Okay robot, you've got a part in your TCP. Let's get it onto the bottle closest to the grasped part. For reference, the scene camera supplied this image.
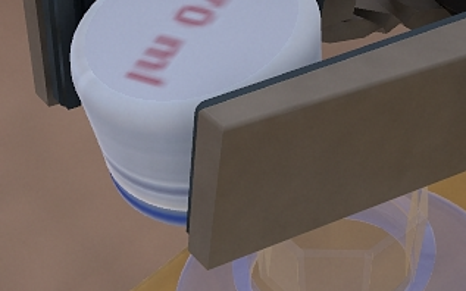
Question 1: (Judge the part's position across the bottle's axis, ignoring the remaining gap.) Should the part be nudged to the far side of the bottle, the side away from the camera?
No
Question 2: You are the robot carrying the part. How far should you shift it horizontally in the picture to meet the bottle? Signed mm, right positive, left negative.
+18.6 mm
